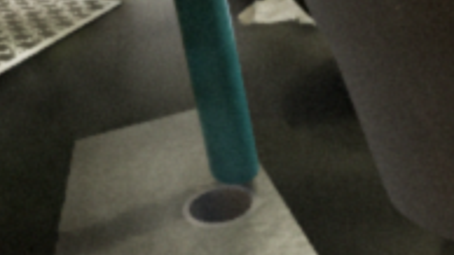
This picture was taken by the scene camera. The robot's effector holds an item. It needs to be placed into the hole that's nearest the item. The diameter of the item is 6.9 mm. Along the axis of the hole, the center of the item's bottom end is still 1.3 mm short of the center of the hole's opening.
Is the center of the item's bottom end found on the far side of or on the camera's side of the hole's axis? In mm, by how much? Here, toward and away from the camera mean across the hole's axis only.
4.6 mm to the far side

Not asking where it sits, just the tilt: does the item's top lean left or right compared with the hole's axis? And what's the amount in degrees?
5° right

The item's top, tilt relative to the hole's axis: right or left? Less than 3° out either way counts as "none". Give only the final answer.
right

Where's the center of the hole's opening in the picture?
(219, 204)

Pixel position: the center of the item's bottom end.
(235, 175)

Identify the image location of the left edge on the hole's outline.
(188, 211)

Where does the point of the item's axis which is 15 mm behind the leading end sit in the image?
(215, 77)

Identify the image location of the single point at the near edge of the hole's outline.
(224, 222)

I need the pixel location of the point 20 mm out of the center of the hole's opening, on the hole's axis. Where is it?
(178, 67)

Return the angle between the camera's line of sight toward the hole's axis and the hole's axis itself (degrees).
61

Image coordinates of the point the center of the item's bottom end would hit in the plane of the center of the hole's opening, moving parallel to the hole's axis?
(237, 183)
